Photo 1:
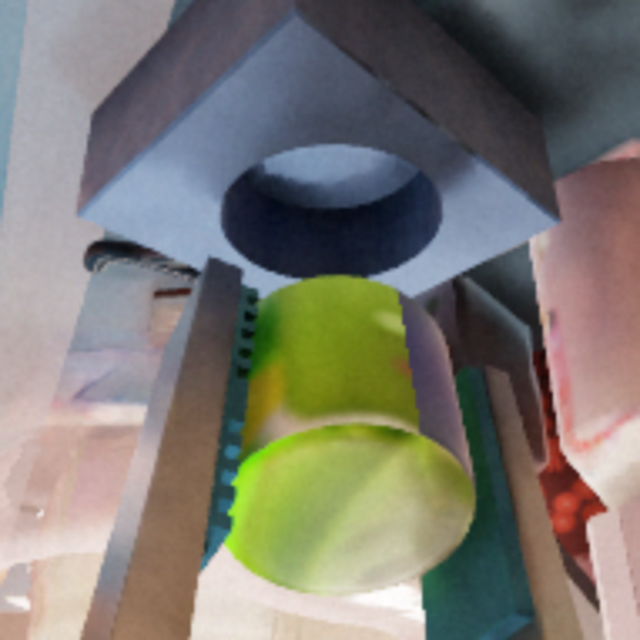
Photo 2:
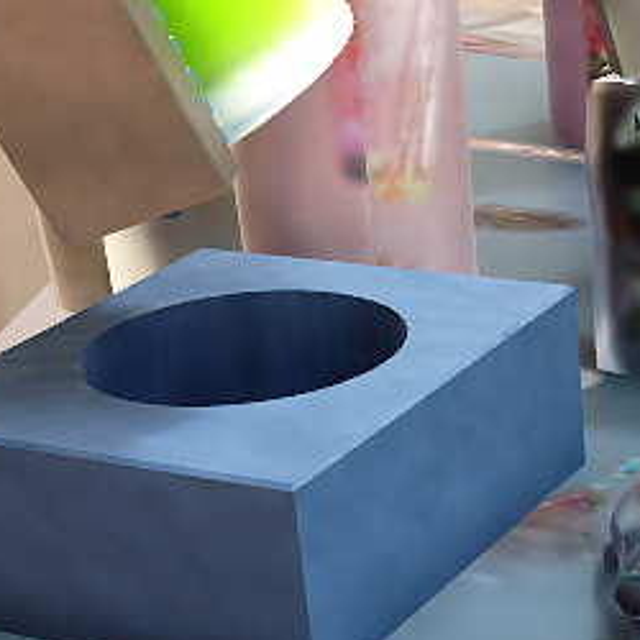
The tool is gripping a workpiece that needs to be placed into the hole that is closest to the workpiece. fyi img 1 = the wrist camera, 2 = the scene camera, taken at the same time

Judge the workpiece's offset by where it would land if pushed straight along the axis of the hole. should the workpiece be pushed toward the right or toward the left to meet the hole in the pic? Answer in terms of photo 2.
toward the left
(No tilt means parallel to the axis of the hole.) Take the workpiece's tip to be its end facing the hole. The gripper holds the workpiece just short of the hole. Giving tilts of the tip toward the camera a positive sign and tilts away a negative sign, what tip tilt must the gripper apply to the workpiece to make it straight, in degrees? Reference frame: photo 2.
+2°
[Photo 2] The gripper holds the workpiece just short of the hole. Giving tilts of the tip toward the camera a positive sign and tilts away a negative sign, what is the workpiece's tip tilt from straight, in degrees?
-2°
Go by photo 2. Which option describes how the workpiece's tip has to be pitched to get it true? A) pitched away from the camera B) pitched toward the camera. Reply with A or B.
B
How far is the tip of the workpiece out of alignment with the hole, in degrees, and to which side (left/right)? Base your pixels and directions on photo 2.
27 degrees, right
